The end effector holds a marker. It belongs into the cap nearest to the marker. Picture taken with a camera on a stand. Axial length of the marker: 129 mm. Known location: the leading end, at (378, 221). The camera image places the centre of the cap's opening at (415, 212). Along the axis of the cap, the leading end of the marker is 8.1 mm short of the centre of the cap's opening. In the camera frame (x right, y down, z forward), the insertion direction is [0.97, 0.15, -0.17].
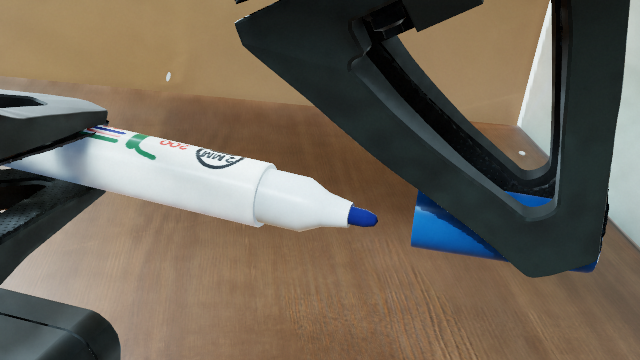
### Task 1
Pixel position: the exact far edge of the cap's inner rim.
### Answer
(417, 213)
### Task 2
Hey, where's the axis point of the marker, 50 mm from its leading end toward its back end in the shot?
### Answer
(181, 175)
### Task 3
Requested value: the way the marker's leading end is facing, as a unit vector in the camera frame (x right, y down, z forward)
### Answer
[0.94, 0.21, -0.28]
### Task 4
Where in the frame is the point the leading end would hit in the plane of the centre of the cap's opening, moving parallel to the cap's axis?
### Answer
(414, 227)
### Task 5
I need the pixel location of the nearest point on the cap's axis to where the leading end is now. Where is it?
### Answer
(379, 207)
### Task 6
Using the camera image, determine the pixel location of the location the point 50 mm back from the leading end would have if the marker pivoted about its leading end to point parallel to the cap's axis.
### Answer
(169, 188)
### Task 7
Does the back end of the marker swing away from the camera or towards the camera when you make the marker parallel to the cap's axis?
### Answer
Towards
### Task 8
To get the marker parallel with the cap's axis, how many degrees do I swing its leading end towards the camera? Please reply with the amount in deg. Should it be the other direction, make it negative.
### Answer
-6
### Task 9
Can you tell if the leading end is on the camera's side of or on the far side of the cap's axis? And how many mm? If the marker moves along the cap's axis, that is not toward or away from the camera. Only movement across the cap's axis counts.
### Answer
Unclear from this view: somewhere between 4.0 mm to the camera's side and 19.0 mm to the far side. I'd look again from closer, or from another side.
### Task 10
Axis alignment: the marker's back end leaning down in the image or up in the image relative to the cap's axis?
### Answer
Up
